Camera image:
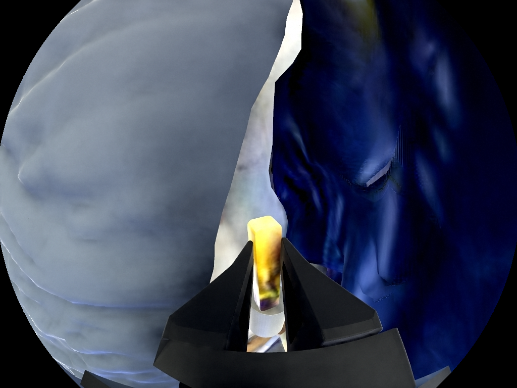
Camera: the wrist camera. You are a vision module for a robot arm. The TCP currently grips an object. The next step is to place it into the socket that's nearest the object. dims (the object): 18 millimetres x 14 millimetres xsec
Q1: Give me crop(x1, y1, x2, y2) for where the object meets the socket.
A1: crop(220, 230, 320, 330)
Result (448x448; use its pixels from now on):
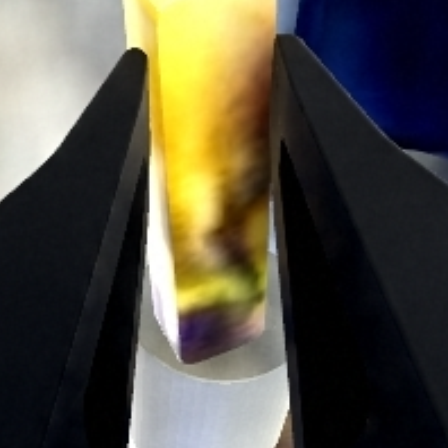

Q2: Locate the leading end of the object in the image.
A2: (209, 330)

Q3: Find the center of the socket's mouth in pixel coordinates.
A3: (222, 305)

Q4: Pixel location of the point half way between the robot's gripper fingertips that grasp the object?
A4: (210, 75)

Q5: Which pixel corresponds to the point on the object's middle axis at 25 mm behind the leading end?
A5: (206, 253)

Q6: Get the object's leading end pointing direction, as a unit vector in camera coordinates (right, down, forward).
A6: [0.05, 0.93, 0.36]

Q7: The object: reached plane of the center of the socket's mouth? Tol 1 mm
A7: no

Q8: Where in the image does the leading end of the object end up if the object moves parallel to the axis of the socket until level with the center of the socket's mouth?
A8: (207, 343)

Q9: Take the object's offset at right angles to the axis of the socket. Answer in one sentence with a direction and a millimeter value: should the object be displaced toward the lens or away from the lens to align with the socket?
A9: It should be displaced 10 mm away from the lens.

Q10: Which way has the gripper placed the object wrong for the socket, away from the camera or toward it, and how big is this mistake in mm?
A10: Toward the camera, 10 mm.

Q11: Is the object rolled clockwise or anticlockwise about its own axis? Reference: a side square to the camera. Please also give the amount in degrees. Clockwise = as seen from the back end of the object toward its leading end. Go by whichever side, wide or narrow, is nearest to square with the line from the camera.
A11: anticlockwise, 23.1°

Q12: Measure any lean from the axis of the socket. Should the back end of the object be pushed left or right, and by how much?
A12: Right, 5.1°

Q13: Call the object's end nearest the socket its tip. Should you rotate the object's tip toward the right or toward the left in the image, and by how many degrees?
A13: Toward the left, 5.1°

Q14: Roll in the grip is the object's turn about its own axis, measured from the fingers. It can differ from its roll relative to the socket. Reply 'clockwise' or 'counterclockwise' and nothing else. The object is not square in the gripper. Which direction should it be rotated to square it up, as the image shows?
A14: clockwise

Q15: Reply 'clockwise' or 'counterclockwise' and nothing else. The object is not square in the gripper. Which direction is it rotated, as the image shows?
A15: counterclockwise

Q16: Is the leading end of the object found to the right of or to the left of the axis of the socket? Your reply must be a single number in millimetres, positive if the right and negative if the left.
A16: -2

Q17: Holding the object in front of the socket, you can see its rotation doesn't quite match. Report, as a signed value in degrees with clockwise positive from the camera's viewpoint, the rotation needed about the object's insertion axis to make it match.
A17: +13.0 degrees

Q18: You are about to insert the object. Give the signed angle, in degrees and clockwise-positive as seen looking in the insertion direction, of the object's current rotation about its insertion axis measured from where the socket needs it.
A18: -13.0°
